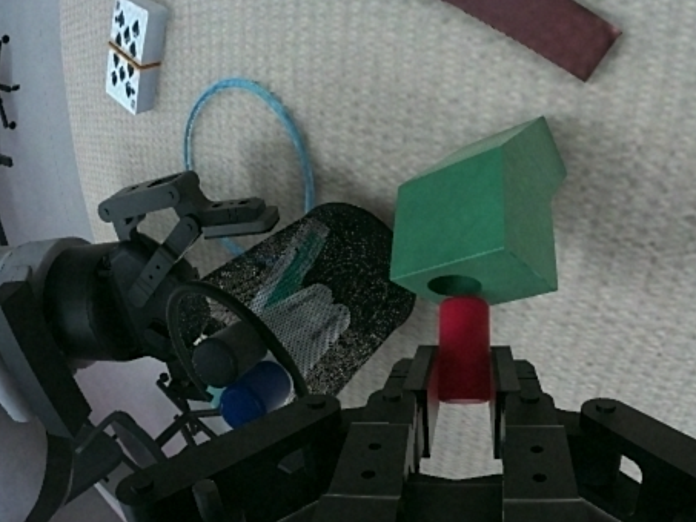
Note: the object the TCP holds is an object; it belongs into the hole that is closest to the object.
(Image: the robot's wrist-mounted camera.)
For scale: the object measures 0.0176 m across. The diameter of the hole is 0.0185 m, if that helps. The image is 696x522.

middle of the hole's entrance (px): (454, 286)
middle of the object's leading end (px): (464, 303)
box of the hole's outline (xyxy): [427, 275, 481, 296]
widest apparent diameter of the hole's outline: 55 px
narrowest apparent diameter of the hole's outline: 21 px
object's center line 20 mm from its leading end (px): (464, 358)
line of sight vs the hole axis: 67°
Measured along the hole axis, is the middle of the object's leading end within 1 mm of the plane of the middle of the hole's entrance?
no
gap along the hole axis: 3.0 mm
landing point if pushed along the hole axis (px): (464, 295)
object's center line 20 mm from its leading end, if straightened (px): (463, 358)
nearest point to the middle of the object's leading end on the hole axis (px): (454, 294)
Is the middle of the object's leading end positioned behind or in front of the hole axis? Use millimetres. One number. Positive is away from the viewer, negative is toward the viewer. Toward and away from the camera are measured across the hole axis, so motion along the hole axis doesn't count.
8.0
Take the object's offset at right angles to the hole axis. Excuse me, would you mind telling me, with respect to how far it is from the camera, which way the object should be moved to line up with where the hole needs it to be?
Nearer the camera
